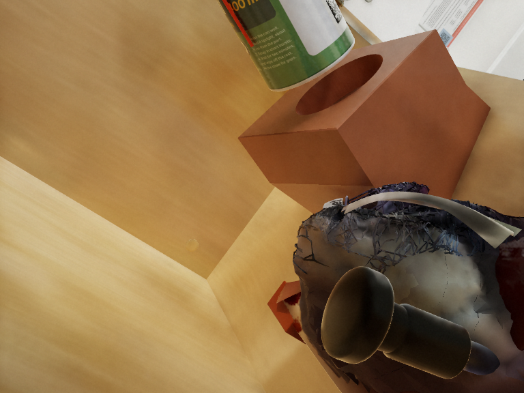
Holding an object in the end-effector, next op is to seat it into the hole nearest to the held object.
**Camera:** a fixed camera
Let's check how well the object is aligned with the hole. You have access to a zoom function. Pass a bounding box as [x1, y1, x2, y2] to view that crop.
[230, 0, 400, 170]
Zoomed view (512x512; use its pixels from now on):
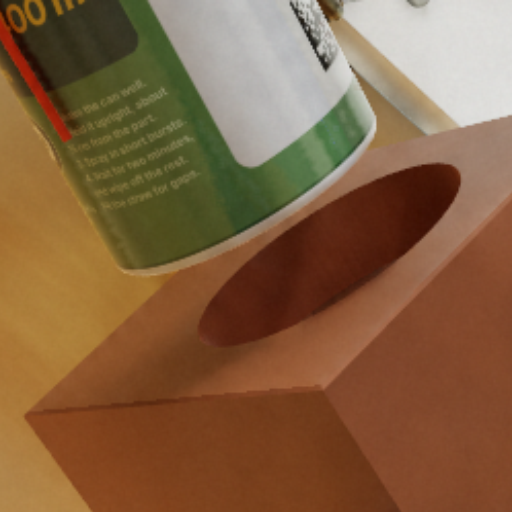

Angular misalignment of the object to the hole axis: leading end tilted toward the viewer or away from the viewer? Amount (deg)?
away, 1.0°

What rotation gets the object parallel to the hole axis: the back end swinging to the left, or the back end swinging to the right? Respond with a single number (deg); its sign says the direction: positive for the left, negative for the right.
+3.3

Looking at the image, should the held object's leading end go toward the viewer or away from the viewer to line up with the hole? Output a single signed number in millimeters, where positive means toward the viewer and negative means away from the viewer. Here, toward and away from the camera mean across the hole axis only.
-1
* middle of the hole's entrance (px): (325,253)
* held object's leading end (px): (247,197)
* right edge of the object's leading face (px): (376,122)
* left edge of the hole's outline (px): (198,336)
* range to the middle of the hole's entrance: 45.5 cm
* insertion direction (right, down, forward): [0.55, 0.75, 0.36]
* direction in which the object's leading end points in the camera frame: [0.50, 0.77, 0.39]
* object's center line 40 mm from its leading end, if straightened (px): (148,42)
